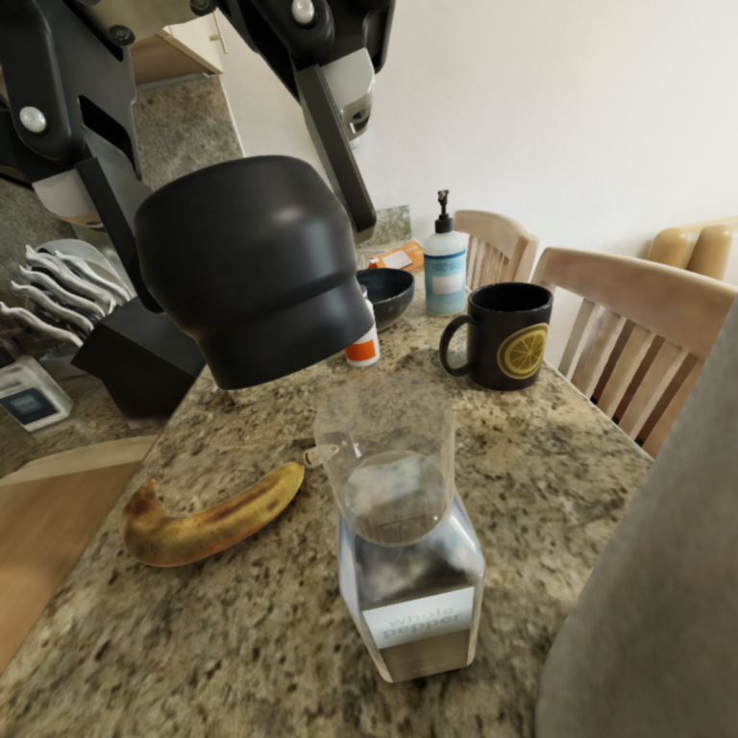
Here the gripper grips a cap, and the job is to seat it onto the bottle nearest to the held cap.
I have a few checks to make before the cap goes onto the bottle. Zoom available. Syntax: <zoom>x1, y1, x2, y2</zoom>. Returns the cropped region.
<zoom>150, 120, 590, 560</zoom>
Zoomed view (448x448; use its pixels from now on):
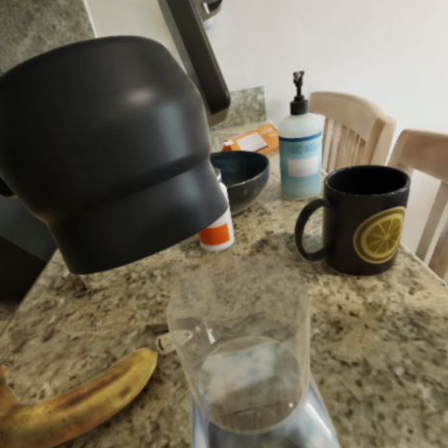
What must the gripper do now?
Swing the cap's upper end 8° right and 15° toward the camera, pivoting on its leading end. Shift the cap 20 mm right and 11 mm toward the camera. Then guide it straight on.
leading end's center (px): (151, 233)
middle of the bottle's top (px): (235, 296)
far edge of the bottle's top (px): (220, 258)
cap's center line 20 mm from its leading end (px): (120, 165)
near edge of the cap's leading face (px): (142, 259)
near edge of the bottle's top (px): (257, 351)
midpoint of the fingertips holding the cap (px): (127, 166)
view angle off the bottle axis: 48°
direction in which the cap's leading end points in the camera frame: [0.33, 0.88, 0.33]
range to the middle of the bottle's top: 9.7 cm
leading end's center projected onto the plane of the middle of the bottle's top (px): (170, 291)
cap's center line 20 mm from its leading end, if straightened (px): (129, 165)
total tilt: 17°
